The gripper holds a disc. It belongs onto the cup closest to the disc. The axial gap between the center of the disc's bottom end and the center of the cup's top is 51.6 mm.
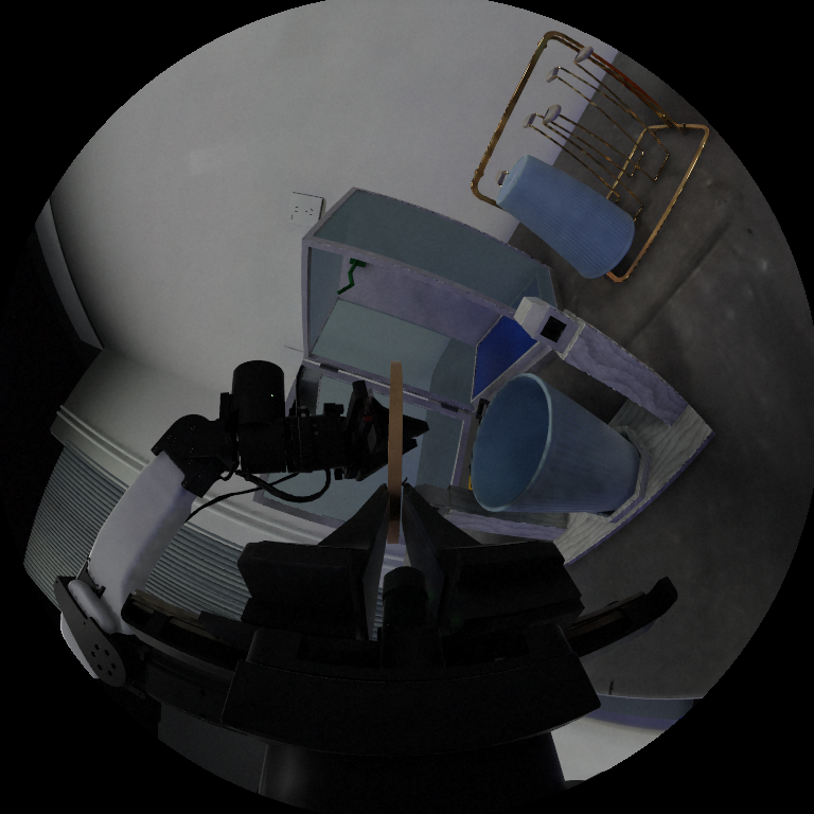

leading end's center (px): (398, 452)
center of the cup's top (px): (504, 440)
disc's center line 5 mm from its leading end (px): (390, 452)
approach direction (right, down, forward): [0.94, 0.30, 0.16]
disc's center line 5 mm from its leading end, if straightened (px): (390, 450)
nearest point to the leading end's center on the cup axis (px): (420, 413)
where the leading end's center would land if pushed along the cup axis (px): (471, 472)
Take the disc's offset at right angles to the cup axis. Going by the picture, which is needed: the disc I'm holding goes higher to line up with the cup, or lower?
higher
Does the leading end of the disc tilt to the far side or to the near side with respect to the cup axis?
near side
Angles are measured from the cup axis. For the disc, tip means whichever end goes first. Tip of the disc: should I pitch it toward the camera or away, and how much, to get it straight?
Away, 7°
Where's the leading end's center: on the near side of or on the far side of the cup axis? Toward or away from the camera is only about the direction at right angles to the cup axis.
far side
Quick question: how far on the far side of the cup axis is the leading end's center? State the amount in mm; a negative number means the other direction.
+30.0
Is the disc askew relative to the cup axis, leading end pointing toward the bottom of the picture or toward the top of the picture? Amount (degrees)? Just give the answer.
16° up
